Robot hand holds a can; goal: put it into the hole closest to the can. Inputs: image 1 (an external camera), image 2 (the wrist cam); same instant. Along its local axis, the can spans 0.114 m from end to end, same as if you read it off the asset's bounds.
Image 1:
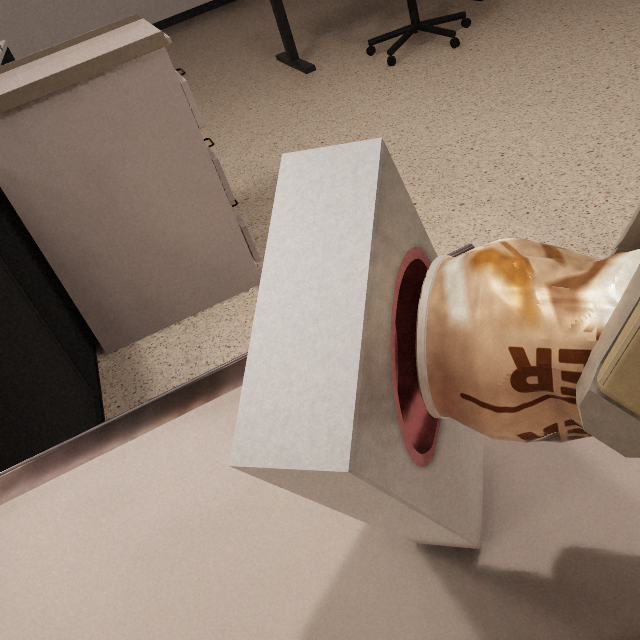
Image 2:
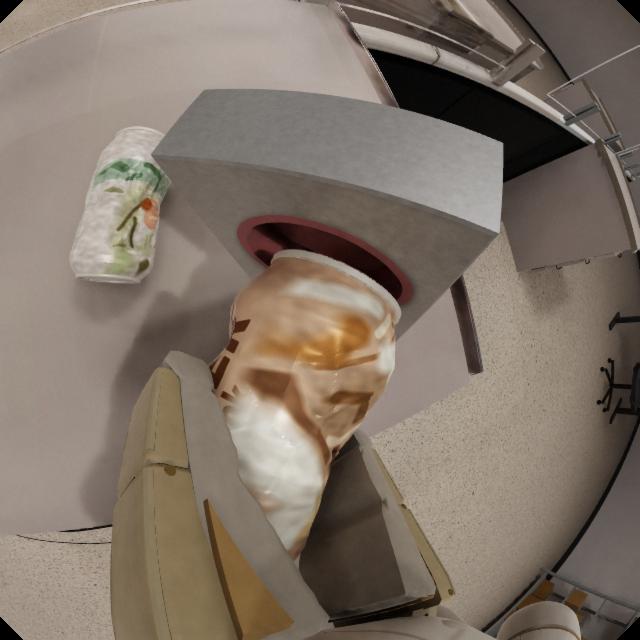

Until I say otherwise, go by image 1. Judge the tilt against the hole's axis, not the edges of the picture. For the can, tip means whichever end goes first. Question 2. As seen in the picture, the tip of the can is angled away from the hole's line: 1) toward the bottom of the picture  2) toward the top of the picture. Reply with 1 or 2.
2
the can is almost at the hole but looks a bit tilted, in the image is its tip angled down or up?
its tip is angled up.
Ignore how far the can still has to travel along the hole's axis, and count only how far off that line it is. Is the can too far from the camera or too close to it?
Too far from the camera, by 5.0 mm.
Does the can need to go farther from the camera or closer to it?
Closer to the camera, by 5.0 mm.
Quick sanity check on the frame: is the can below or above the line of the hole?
Above
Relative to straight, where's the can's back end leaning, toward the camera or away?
It's leaning toward the camera.
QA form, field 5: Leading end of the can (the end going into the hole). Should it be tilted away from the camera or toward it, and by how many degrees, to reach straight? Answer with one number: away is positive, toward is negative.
-3.1°
